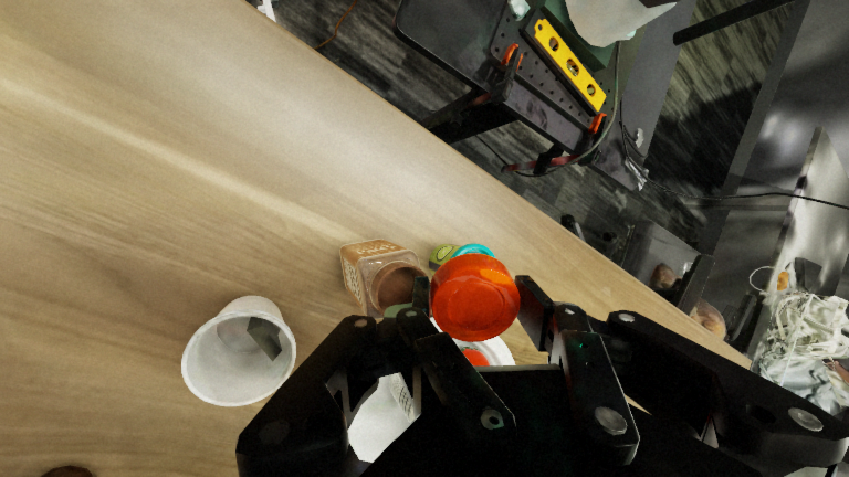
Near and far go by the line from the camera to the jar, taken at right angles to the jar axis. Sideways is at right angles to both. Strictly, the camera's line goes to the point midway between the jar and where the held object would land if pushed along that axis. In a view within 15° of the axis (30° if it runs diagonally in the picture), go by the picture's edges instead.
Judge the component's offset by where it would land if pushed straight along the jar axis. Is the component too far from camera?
Yes
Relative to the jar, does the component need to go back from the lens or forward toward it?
Forward toward the lens, 12.3 mm.
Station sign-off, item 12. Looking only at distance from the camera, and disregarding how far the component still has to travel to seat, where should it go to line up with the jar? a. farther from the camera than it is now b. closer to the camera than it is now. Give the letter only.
b
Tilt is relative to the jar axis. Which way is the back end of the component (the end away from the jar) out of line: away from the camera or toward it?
Toward it
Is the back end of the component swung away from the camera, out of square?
No
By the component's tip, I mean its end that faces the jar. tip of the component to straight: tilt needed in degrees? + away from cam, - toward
-10°
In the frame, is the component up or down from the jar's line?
It's up from the line in the frame.
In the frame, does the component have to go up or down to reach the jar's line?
It has to go down in the frame.
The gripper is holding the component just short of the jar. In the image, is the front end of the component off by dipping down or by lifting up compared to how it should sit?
up
